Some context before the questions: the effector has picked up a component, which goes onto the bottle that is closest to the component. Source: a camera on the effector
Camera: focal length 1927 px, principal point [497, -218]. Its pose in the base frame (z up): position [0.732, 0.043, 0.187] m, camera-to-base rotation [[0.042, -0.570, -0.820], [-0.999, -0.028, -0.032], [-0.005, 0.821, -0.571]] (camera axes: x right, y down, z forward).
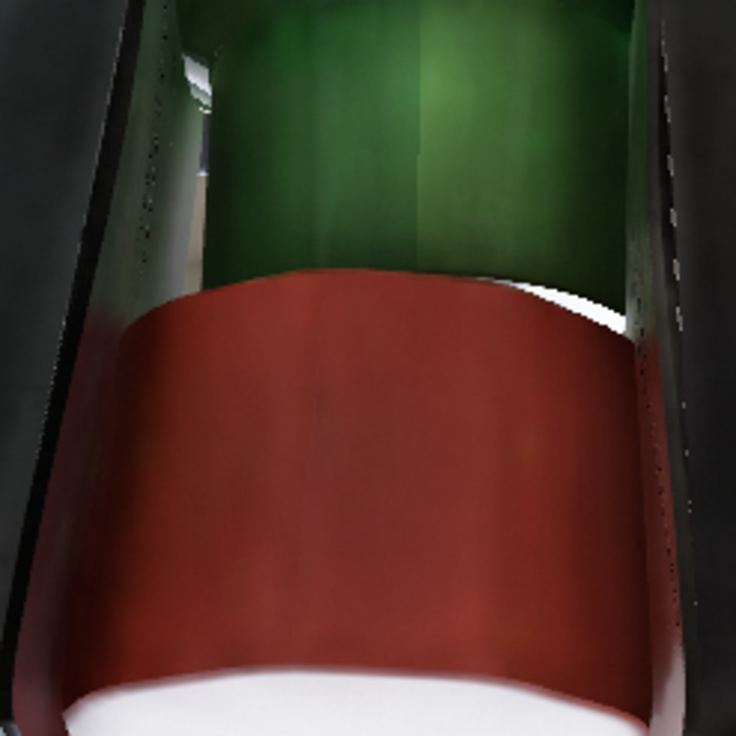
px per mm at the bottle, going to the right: 22.5
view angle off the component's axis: 67 degrees
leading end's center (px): [379, 388]
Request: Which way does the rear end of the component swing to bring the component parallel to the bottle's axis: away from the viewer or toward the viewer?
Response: away
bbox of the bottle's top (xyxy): [198, 274, 654, 424]
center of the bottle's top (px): [426, 355]
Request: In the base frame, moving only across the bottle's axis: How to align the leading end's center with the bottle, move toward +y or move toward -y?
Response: -y
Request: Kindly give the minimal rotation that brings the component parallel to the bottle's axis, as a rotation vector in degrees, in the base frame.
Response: [1, -5, 0]
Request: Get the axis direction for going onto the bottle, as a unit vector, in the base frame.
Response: [0.00, 0.00, -1.00]
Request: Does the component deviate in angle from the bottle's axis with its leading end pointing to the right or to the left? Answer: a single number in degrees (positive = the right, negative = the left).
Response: 1
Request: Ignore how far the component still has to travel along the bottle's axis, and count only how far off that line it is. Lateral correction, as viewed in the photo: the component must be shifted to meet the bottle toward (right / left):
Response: Right
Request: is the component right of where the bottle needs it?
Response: no
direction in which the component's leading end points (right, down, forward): [0.01, -0.76, 0.65]
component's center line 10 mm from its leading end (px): [366, 636]
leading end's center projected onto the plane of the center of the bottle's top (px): [382, 332]
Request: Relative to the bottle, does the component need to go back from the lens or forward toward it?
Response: Back from the lens, 3 mm.
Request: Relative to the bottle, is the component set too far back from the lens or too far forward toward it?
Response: Too far forward toward the lens, 3 mm.
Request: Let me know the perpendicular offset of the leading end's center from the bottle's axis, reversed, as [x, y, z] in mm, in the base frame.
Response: [-3.0, -1.9, 0.0]
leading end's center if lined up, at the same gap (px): [424, 411]
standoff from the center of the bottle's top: 2 mm
